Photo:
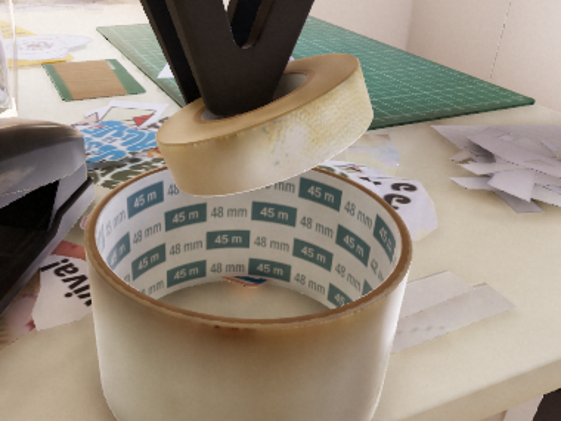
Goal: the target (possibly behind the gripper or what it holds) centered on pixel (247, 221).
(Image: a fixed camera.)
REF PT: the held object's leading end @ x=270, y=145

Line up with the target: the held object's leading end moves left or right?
Left

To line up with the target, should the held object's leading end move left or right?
Left

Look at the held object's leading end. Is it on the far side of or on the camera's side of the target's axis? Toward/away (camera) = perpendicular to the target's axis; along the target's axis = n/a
Camera's side

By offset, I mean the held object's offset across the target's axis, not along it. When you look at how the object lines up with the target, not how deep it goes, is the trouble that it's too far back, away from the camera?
No

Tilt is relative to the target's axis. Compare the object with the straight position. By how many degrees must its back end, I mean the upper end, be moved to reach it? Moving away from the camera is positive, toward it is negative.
-4°

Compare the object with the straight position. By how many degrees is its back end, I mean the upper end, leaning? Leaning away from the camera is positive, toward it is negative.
+4°

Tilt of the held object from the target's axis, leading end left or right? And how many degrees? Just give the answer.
Right, 23°

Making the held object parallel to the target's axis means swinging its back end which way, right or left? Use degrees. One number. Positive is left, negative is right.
-23

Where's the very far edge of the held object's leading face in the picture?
x=273, y=115

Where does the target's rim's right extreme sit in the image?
x=398, y=230

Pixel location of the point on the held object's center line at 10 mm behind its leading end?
x=256, y=105

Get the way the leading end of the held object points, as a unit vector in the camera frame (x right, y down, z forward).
[0.36, 0.84, 0.41]

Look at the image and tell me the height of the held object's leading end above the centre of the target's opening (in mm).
21.9 mm

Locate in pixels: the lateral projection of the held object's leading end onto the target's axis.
x=251, y=140

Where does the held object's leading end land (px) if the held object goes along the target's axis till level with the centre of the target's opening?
x=265, y=228

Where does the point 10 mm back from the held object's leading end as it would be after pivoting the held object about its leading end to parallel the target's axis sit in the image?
x=273, y=103
